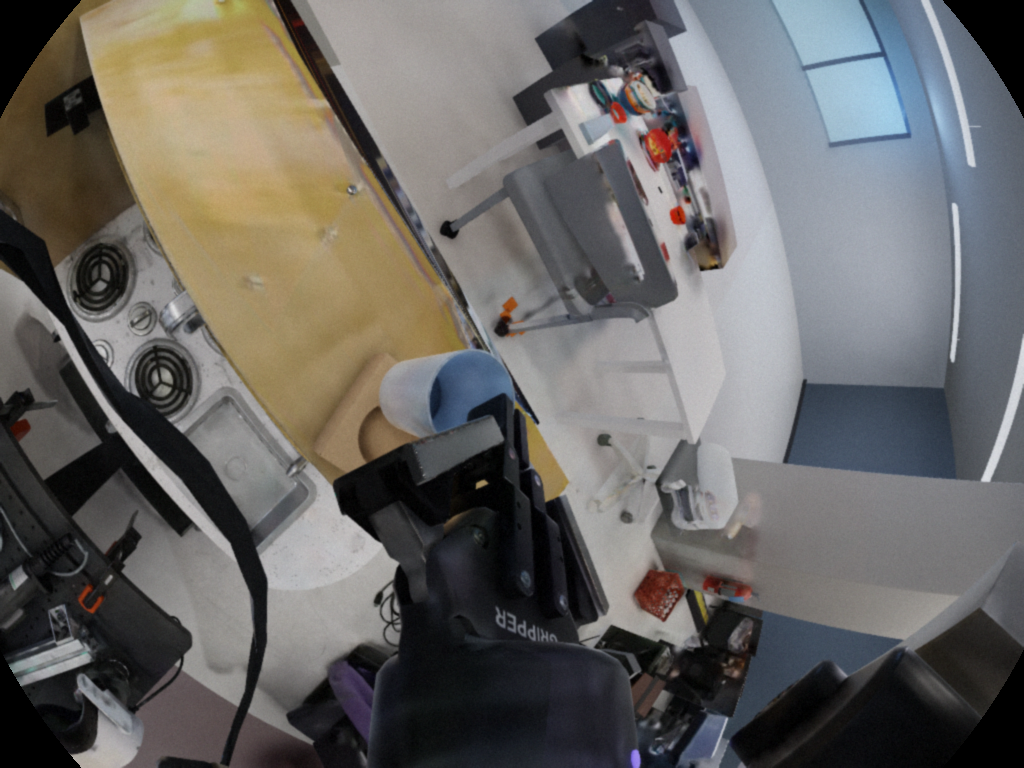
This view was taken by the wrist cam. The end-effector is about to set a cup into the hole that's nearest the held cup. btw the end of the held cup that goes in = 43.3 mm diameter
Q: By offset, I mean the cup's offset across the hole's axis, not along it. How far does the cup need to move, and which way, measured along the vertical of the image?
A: 28.5 mm toward the bottom
